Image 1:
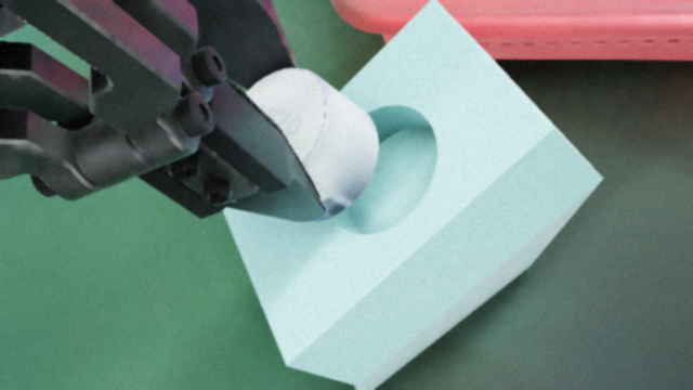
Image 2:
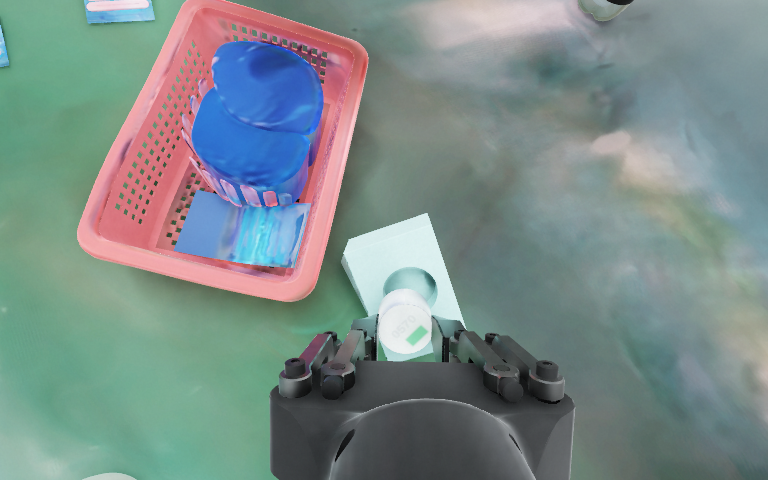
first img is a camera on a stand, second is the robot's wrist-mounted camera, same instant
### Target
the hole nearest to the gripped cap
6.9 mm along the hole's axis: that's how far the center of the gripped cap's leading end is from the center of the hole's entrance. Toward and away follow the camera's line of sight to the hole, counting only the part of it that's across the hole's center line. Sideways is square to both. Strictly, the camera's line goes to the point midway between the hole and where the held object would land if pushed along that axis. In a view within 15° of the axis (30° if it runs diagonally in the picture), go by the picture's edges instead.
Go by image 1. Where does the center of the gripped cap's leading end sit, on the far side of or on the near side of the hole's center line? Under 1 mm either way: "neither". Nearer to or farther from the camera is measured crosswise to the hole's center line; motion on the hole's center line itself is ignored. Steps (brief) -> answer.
Image 1: leading end at [325, 162], hole at [377, 168]
Image 2: leading end at [404, 312], hole at [410, 292]
Let g be the gap along the axis, d the offset away from image 1's camera, and s the offset downward in image 1
s ≈ 5.7 mm
In image 1 it looks 11.7 mm out along the axis: 0.68 g + 0.73 d - 0.02 s = 11.7
In image 2 it looks -5.0 mm across the axis (right is positive): -0.84 d + 0.55 s = -5.0
Solving: g = 7.0 mm, d = 9.7 mm
Answer: Far side

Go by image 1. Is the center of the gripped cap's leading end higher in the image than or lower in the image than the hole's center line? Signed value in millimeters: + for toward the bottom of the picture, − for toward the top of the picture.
5.7

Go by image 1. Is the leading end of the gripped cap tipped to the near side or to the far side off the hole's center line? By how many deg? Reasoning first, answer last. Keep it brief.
If it were straight, the gripped cap would be seen about 47° from end-on
It's seen about 44° from end-on
Its tail end leans 47 - 44 = 3° to the near side, so its leading end points to the far side
Answer: Far side, 3°

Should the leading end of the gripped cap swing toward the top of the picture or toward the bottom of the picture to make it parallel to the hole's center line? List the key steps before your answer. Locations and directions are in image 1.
Leading end at [325, 162]
10 mm back along its center line: [301, 146]
If it were straight, that would be at [299, 146]
The difference has a component of 1.5 px toward the top of the picture
At about 4.14 px/mm, that's 1.5 / 4.14 = 0.4 mm
Its tail end leans asin(0.4 / 10) = 2° that way, so its leading end points toward the bottom of the picture
Answer: Up
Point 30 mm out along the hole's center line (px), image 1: [299, 117]
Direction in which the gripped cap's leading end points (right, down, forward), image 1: [0.56, 0.36, 0.75]
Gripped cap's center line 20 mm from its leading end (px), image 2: [405, 327]
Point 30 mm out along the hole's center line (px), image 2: [412, 315]
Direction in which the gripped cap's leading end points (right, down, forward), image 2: [0.02, -0.25, 0.97]
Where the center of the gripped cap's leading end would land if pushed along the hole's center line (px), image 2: [403, 307]
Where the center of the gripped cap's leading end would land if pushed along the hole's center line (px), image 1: [342, 172]

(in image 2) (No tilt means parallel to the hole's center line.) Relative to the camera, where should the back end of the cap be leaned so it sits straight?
Away from the camera

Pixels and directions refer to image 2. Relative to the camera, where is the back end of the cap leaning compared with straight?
Toward the camera

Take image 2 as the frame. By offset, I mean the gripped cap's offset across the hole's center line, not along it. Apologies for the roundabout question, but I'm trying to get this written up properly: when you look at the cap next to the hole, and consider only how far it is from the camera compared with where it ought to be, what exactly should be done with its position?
Move it closer to the camera

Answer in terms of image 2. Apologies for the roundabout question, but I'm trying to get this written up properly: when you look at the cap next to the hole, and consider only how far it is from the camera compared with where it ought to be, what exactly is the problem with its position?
It's too far from the camera
